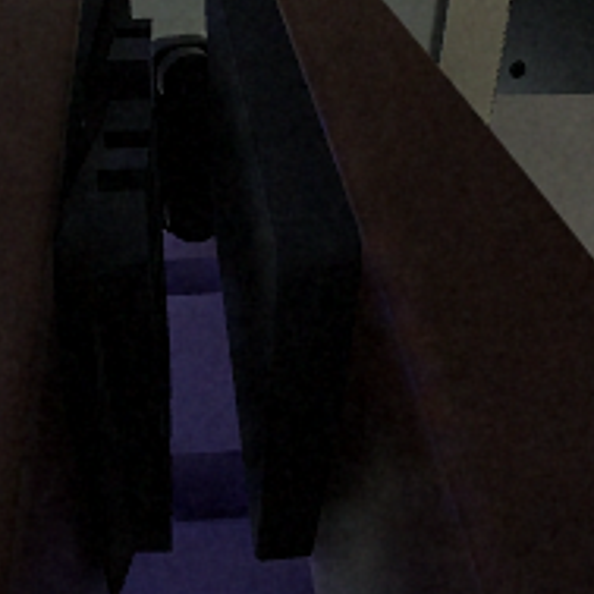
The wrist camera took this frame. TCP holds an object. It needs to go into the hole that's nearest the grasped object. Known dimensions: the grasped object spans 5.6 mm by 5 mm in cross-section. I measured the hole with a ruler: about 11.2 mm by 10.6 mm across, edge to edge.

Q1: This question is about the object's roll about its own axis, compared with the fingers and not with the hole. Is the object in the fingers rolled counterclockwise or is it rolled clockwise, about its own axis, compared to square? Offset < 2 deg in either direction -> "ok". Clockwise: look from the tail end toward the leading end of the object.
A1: counterclockwise

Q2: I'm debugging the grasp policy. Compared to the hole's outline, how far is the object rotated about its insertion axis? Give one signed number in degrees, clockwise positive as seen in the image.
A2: -11°

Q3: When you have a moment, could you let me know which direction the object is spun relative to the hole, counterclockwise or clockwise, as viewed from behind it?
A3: Counterclockwise

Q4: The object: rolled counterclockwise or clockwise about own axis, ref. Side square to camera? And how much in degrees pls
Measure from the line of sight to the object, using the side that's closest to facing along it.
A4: 13 deg counterclockwise

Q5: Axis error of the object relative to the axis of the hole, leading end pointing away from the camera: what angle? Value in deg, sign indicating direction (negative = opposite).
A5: 1

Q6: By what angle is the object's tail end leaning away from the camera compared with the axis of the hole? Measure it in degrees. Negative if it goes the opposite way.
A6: -1

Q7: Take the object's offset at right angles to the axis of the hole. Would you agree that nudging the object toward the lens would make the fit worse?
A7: Yes

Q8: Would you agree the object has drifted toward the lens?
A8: Yes
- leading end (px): (191, 231)
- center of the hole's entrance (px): (219, 484)
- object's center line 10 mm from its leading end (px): (187, 125)
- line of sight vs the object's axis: 60 deg
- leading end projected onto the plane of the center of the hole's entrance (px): (198, 497)
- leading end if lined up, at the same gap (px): (216, 219)
